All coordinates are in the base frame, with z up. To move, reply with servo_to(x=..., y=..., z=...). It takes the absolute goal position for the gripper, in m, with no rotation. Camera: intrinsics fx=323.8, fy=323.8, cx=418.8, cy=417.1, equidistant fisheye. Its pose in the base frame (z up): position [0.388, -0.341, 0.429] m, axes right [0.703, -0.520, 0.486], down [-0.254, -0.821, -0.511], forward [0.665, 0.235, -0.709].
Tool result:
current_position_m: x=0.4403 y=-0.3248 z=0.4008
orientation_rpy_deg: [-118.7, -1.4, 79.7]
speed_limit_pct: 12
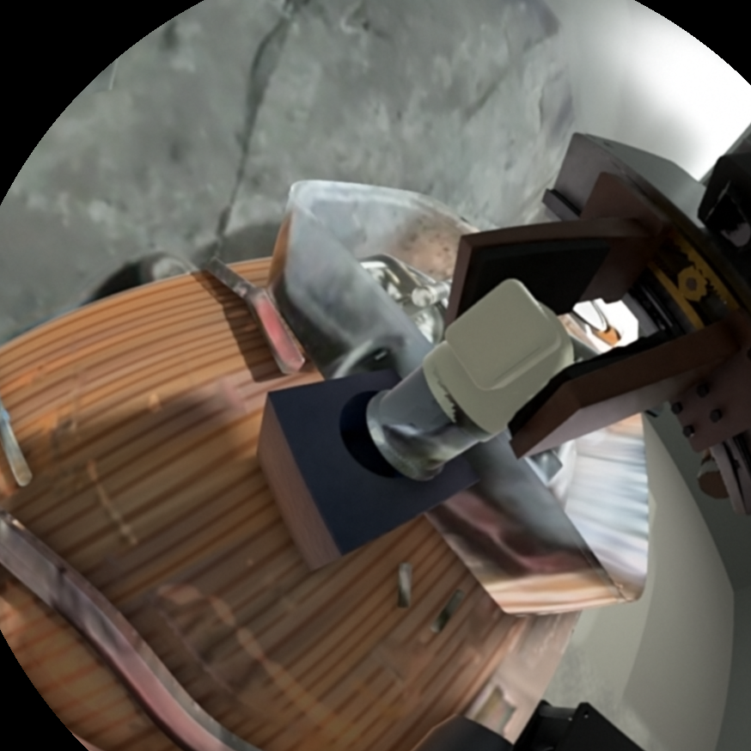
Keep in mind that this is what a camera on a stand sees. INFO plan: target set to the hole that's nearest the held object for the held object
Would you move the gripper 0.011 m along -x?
servo_to(x=0.4293, y=-0.3248, z=0.4008)
